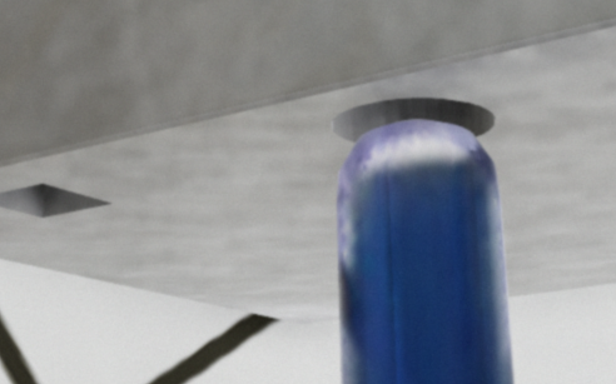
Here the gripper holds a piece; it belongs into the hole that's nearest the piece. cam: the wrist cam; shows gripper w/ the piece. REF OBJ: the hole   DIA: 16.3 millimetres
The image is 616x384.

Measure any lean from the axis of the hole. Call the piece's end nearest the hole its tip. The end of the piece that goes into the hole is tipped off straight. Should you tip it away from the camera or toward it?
toward

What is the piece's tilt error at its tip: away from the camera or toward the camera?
The tip is off by 4° away from the camera.

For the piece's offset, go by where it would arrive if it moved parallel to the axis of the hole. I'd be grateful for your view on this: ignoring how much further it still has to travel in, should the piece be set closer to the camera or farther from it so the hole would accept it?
farther

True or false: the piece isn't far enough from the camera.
True

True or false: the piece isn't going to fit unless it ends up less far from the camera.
False
